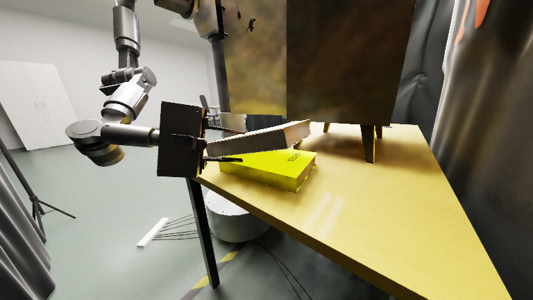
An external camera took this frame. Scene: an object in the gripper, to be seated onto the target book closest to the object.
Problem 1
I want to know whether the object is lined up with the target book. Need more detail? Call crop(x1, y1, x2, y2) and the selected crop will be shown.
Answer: crop(150, 60, 340, 250)
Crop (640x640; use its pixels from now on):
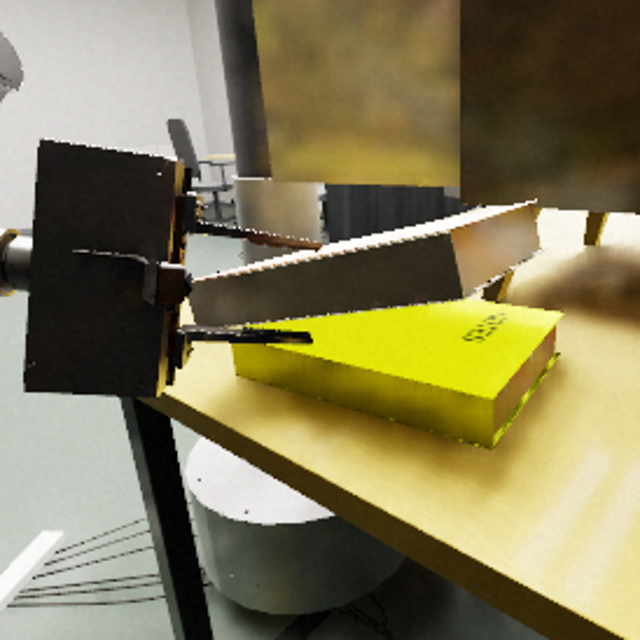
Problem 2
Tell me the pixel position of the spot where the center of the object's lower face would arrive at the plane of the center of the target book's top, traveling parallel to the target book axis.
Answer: (376, 333)
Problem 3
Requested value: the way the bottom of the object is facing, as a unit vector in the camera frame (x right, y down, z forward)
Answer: [0.22, 0.96, 0.16]
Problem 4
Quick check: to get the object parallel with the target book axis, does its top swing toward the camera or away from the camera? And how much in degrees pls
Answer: 9.4° toward
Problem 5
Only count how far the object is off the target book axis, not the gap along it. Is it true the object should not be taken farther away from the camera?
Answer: No
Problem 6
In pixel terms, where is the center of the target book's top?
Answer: (399, 323)
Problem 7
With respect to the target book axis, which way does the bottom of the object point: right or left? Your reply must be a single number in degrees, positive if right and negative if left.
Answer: 10.6
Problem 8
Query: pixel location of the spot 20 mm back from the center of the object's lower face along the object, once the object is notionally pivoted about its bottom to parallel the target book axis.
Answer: (372, 266)
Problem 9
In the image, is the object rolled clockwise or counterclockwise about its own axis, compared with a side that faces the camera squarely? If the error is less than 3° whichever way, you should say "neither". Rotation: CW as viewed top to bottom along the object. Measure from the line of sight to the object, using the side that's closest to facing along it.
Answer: clockwise
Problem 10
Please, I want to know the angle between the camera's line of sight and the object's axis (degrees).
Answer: 82.8
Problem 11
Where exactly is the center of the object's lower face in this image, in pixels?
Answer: (373, 290)
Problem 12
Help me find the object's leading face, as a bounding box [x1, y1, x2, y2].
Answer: [196, 248, 548, 331]
